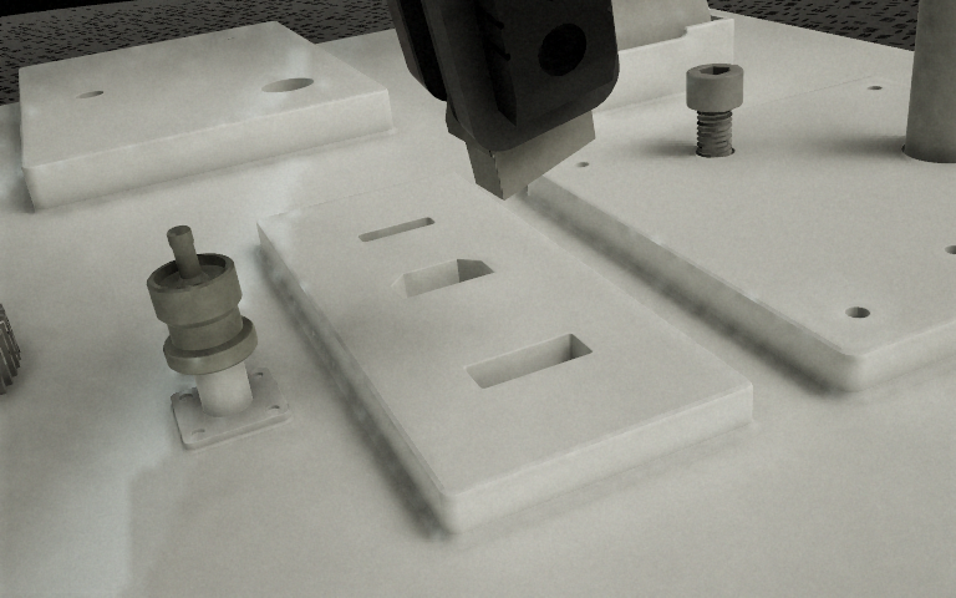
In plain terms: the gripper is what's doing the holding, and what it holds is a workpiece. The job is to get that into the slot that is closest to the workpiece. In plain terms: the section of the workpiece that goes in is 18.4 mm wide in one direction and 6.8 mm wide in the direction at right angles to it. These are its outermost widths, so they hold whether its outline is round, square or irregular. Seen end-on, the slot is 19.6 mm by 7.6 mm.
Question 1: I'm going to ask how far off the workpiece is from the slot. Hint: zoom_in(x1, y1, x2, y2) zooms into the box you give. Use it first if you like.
zoom_in(280, 40, 740, 500)
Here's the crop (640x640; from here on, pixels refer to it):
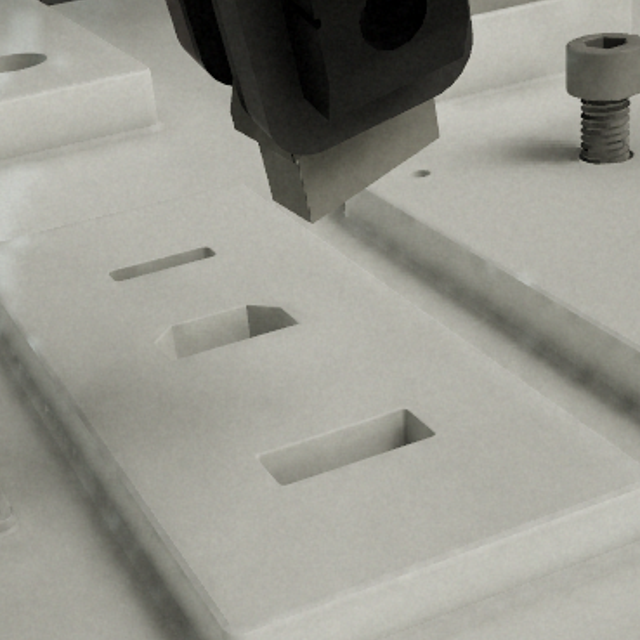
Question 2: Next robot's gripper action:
Swing the workpiece's top 6° right and 17° away from the camera, pivoting on its leading end. Twist it 12° clockwise, as seen from its top. Move the workpiece 0.004 m left and 0.006 m toward the camera. Then push it straight in.
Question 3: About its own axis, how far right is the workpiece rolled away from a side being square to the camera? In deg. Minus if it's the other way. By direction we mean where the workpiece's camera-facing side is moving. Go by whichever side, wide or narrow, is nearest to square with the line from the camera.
+35
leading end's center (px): (357, 168)
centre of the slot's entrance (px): (345, 444)
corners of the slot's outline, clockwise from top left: (254, 455), (404, 406), (436, 434), (281, 485)
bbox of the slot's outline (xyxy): [254, 406, 436, 485]
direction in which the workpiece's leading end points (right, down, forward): [0.20, 0.70, 0.68]
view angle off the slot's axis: 59°
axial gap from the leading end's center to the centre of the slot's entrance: 0.031 m
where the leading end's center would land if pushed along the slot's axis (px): (377, 414)
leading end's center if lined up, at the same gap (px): (321, 191)
